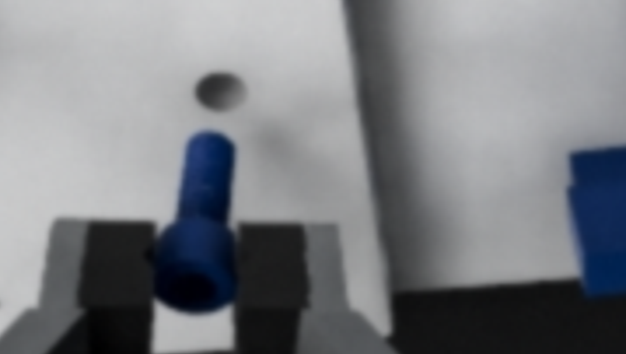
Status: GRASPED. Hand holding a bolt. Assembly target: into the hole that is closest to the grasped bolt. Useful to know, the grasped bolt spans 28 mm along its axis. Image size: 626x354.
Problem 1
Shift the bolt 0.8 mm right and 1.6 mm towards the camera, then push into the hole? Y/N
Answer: Yes. It's already straight, so go ahead.
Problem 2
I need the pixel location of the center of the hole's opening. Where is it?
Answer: (222, 93)
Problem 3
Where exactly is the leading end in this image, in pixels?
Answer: (211, 147)
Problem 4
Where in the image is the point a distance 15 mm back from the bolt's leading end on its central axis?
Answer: (202, 217)
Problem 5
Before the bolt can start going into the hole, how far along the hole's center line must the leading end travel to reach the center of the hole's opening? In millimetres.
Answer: 11.3 mm
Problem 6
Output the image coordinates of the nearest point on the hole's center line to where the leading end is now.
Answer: (217, 141)
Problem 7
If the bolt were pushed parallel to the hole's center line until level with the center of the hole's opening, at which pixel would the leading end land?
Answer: (216, 99)
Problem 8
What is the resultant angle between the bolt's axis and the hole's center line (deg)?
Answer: 1
